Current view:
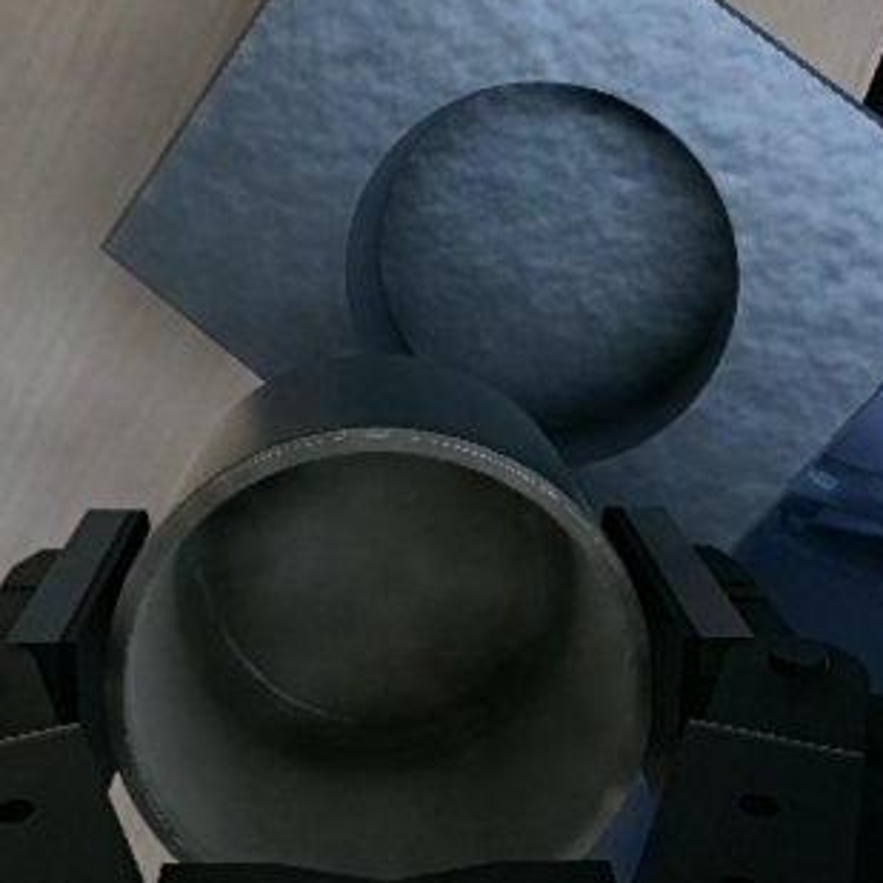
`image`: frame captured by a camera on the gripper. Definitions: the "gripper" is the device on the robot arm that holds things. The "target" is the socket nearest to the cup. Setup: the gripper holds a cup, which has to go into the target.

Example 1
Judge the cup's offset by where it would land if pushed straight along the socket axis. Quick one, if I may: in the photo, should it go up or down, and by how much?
Up, 32 mm

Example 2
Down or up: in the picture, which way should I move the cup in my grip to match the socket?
up

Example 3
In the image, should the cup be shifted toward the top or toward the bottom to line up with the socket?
Toward the top

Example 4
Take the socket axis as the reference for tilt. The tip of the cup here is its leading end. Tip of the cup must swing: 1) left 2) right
2

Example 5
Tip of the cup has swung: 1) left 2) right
1

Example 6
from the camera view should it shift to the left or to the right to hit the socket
to the right

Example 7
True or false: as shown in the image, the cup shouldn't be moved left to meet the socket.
True

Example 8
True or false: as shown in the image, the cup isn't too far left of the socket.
False
